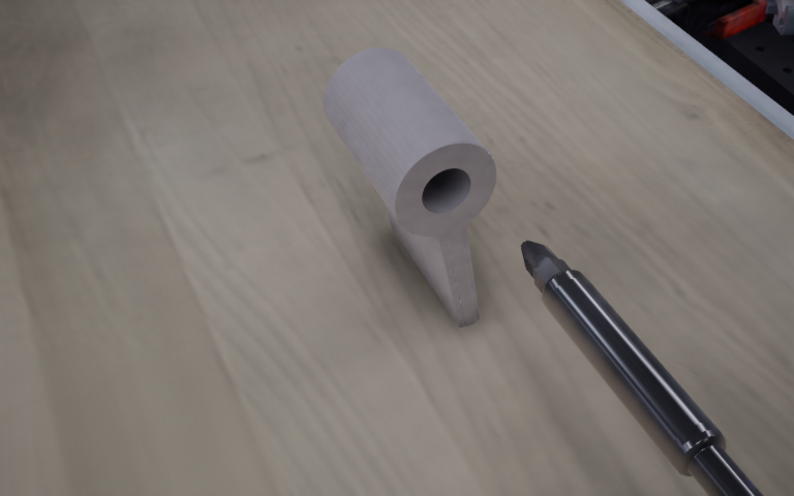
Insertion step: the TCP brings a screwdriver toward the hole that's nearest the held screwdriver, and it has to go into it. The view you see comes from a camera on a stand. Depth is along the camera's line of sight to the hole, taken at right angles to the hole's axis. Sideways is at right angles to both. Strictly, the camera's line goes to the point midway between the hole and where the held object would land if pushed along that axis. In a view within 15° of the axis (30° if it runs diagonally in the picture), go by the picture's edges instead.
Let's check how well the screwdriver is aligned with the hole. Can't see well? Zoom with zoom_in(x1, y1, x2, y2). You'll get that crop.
zoom_in(270, 50, 590, 370)
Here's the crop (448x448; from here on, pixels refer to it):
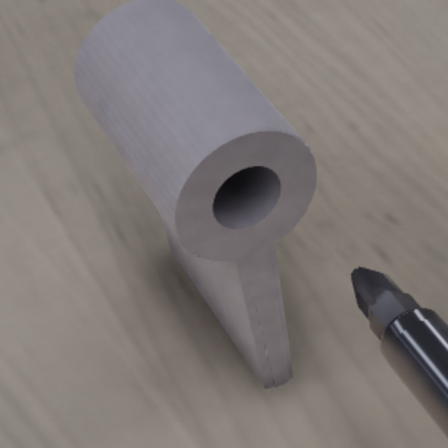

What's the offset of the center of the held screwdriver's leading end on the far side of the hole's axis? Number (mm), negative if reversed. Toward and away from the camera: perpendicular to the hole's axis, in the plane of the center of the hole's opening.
-1

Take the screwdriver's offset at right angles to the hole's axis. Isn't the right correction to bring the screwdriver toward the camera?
No

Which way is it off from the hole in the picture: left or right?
Right
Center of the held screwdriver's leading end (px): x=357, y=272
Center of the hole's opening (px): x=247, y=198
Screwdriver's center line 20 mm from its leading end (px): x=427, y=356
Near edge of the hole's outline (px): x=229, y=176
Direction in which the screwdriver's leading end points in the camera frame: [-0.41, -0.59, 0.70]
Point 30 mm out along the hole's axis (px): x=333, y=309

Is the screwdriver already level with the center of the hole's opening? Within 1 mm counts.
No
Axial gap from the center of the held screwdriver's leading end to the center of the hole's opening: 28 mm
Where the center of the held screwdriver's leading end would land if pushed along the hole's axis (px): x=275, y=171
